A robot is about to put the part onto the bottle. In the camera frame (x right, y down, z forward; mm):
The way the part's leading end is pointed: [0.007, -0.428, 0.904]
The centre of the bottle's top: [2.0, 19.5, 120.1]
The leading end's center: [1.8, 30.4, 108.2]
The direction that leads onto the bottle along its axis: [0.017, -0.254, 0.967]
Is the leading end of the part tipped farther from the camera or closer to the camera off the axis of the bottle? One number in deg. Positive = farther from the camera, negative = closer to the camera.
-11
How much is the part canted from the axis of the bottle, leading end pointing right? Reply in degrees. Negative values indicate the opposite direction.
-1
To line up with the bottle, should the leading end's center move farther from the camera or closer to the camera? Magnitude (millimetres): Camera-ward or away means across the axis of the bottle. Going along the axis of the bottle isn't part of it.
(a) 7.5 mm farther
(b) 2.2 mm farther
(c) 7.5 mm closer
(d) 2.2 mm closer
c
